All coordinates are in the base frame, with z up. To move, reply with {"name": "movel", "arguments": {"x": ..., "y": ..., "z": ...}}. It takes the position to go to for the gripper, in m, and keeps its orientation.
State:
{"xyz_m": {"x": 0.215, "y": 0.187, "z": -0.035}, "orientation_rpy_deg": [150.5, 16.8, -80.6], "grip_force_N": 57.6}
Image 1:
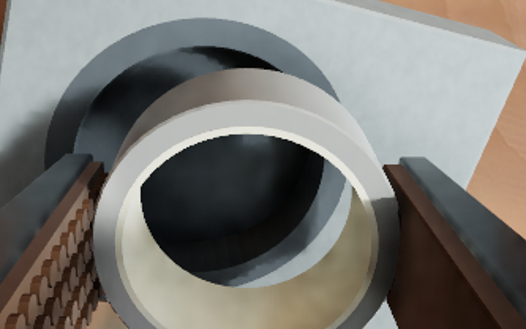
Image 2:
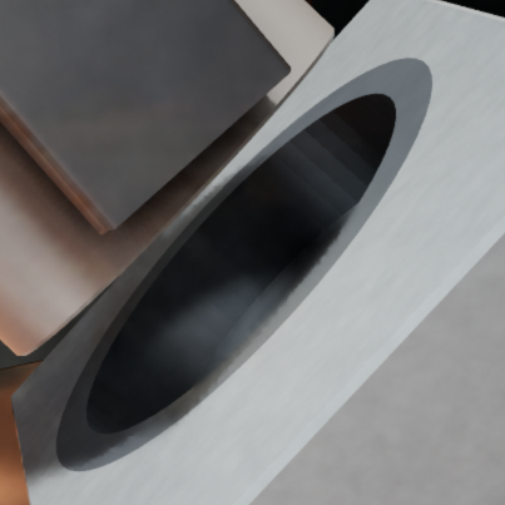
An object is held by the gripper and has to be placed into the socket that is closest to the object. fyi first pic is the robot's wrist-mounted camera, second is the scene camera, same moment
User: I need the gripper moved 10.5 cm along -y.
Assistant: {"name": "movel", "arguments": {"x": 0.215, "y": 0.082, "z": -0.035}}
